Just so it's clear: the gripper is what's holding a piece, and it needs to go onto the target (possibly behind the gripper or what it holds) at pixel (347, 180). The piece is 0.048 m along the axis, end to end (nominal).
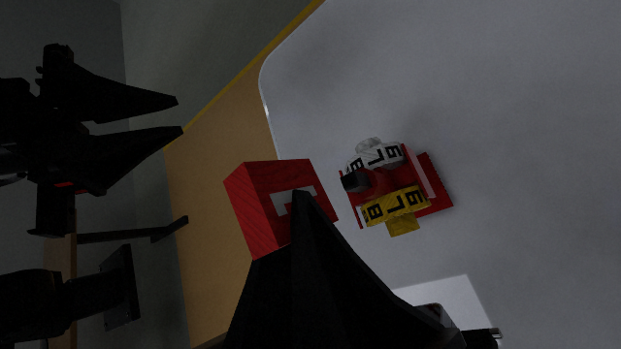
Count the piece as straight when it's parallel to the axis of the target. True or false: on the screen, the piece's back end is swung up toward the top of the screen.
False
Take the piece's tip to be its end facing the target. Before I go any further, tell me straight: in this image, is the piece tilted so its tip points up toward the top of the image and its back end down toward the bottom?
Yes
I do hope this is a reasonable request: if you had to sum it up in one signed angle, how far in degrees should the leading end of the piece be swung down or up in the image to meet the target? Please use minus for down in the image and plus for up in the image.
-9.6°
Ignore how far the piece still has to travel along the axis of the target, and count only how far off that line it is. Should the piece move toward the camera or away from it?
toward
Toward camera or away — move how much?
4.1 mm toward the camera.
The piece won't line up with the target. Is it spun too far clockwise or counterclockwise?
It's spun 8.4° too far counterclockwise.
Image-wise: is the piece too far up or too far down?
Too far down
